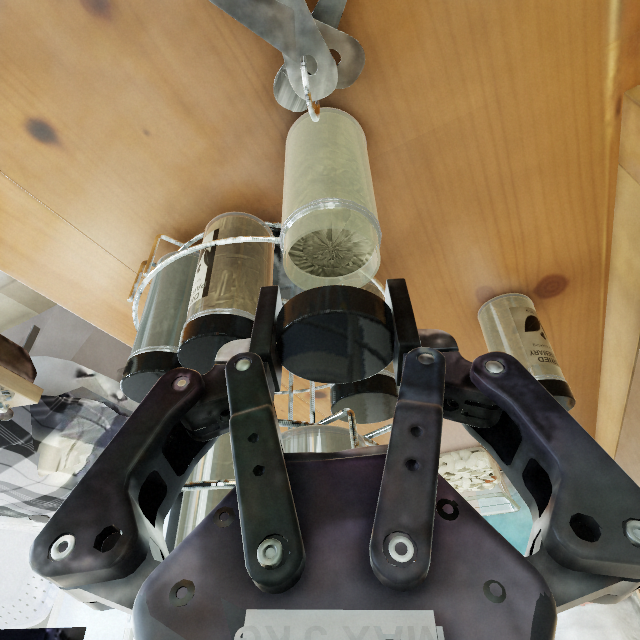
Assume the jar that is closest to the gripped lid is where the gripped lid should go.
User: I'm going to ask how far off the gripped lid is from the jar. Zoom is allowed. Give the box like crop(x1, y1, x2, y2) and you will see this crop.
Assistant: crop(250, 190, 490, 430)
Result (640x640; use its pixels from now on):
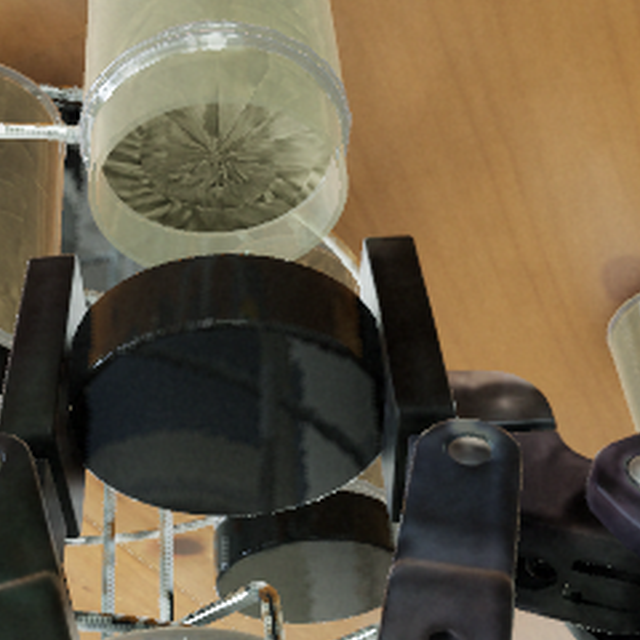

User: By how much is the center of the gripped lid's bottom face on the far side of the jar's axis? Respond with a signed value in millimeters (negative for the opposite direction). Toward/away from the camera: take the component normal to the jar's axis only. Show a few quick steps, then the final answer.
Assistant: Leading end at (226, 363), jar at (218, 197)
Gap along the axis ≈ 27.6 mm
Pushed straight on, it lands at (219, 222)
Its miss has a component of 25.8 px farther from the camera
Scale that way ≈ 4.43 px/mm
Offset = 25.8 / 4.43 = 5.8 mm
So: 5.8

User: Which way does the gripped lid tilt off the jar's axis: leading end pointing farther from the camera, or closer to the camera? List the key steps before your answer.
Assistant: Leading end at (226, 363)
10 mm back along its center line: (228, 419)
If it were straight, that would be at (229, 421)
The difference has a component of 2.6 px closer to the camera
At about 3.9 px/mm, that's 2.6 / 3.9 = 0.7 mm
Its tail end leans asin(0.7 / 10) = 4° that way, so its leading end points farther from the camera
So: farther

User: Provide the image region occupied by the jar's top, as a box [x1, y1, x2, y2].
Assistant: [88, 95, 348, 280]

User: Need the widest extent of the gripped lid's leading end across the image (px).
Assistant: 314 px

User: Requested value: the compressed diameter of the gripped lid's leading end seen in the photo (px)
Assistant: 200 px

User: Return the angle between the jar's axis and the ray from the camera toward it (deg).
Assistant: 46 degrees

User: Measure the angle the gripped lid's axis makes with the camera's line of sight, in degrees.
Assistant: 51 degrees

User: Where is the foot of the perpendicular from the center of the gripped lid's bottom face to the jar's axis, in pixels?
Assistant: (225, 339)
